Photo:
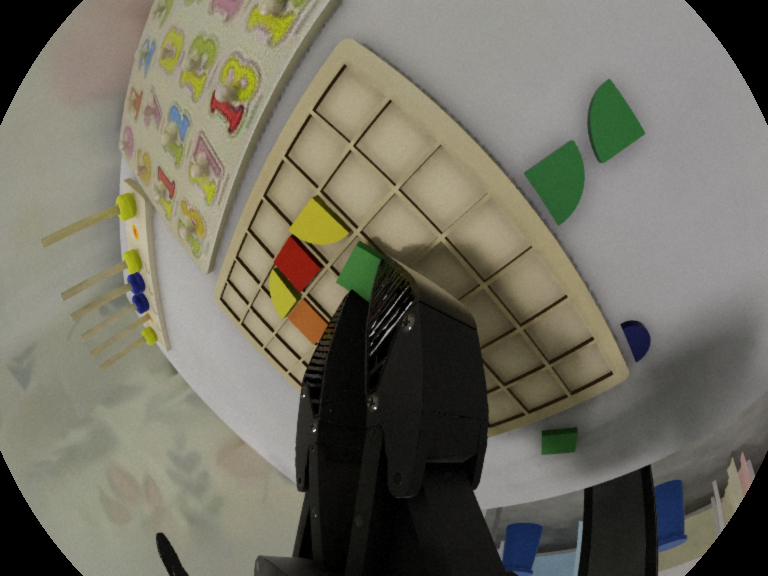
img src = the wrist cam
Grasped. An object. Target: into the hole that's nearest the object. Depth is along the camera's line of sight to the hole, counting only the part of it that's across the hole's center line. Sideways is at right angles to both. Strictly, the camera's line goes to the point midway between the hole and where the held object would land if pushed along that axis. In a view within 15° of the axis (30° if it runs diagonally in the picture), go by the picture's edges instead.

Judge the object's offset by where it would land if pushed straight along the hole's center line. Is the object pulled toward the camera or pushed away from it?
pulled

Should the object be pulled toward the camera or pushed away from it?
pushed

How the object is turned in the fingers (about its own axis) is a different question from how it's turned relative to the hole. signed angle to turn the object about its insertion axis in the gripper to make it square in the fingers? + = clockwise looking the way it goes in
+10°

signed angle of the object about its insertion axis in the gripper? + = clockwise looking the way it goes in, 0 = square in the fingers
-10°

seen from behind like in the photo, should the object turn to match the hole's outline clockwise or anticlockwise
clockwise

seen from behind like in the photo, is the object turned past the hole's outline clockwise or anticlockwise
anticlockwise

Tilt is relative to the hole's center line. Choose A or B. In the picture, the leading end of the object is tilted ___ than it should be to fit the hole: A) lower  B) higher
B

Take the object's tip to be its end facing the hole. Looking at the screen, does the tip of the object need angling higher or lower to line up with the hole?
Lower

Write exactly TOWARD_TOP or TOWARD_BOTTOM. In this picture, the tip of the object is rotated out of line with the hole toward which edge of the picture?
TOWARD_TOP
